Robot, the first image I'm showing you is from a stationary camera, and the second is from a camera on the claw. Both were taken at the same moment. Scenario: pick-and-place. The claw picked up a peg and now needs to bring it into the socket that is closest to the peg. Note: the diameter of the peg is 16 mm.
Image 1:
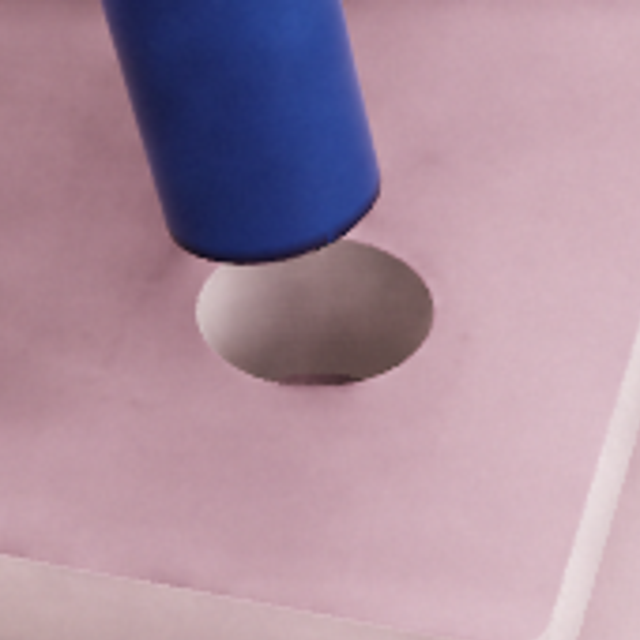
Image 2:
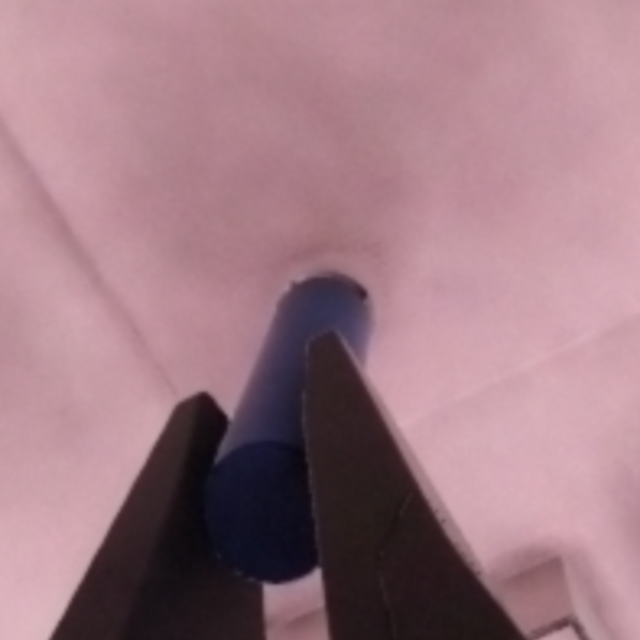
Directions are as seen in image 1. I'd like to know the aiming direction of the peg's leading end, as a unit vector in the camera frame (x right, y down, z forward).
[0.16, 0.70, 0.70]
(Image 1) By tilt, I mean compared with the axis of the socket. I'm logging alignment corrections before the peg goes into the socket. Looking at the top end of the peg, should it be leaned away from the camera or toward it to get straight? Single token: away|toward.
toward
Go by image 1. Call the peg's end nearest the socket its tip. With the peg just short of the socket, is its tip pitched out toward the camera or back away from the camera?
Out toward the camera
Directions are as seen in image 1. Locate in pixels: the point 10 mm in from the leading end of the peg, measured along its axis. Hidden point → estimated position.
(243, 85)
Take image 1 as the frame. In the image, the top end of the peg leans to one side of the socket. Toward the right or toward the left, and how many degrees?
Toward the left, 11°
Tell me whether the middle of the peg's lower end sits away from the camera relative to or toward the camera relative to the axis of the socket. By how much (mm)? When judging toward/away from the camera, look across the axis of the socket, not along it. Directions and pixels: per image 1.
2 mm away
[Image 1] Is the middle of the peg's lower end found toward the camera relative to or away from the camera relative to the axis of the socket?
Away
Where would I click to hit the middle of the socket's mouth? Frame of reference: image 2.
(325, 318)
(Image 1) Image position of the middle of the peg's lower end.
(274, 203)
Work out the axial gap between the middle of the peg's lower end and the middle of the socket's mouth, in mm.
8
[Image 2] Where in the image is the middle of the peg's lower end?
(322, 325)
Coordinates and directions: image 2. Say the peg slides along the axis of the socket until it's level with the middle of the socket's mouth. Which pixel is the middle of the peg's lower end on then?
(324, 298)
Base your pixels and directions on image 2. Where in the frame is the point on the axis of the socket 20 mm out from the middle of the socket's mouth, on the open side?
(321, 396)
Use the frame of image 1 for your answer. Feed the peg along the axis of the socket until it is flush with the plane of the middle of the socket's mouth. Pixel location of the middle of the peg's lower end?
(276, 287)
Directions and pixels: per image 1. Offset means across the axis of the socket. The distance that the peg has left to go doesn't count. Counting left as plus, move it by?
-3 mm
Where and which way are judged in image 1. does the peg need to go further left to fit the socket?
no
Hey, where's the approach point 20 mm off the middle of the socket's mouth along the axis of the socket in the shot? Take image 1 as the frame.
(312, 81)
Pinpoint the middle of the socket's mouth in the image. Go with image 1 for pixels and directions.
(315, 308)
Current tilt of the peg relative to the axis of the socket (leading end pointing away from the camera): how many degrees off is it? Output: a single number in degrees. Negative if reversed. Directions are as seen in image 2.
10
